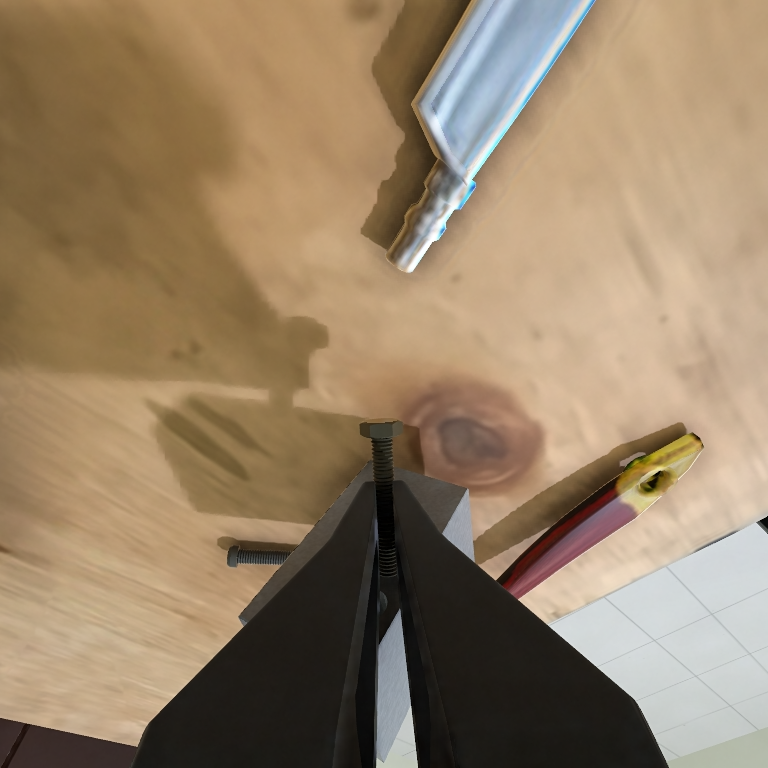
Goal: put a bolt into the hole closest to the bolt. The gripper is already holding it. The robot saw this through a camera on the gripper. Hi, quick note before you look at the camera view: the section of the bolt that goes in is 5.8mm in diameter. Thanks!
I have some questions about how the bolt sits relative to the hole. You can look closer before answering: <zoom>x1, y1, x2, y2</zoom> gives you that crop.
<zoom>260, 440, 460, 640</zoom>
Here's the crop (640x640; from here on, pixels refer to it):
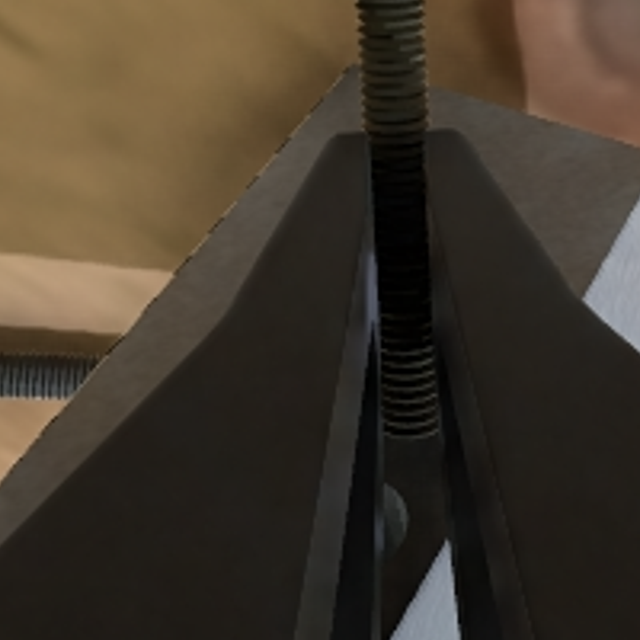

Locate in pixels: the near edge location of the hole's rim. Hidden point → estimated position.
(370, 570)

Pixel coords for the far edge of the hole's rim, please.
(348, 481)

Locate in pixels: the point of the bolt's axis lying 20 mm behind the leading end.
(399, 189)

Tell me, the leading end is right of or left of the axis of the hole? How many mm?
6.2 mm right

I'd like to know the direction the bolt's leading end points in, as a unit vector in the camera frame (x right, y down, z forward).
[0.05, 1.00, 0.04]

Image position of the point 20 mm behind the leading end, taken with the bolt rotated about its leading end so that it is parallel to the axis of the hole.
(369, 263)

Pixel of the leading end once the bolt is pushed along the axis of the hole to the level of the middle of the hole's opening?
(415, 443)

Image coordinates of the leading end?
(410, 425)

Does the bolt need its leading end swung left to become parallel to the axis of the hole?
No

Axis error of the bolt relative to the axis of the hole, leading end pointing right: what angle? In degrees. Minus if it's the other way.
-12

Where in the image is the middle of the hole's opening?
(359, 524)

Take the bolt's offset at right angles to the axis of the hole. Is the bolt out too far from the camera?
Yes

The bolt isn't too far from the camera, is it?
Yes, it is.

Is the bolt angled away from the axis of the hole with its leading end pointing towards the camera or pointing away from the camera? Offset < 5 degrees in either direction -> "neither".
Towards

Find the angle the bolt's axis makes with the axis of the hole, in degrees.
30
